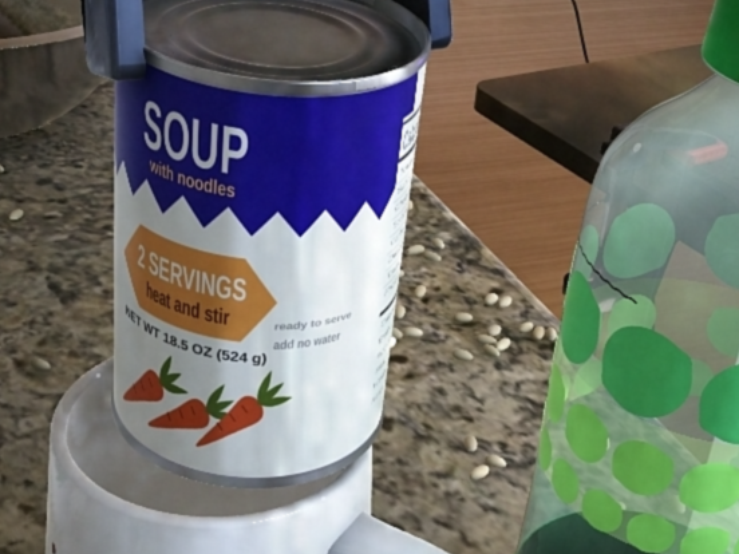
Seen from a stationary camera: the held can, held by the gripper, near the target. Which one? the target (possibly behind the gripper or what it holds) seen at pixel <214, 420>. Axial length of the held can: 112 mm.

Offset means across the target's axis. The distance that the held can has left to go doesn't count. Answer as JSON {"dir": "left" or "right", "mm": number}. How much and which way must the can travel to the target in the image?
{"dir": "left", "mm": 9.5}
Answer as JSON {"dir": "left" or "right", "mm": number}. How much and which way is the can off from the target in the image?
{"dir": "right", "mm": 9.5}
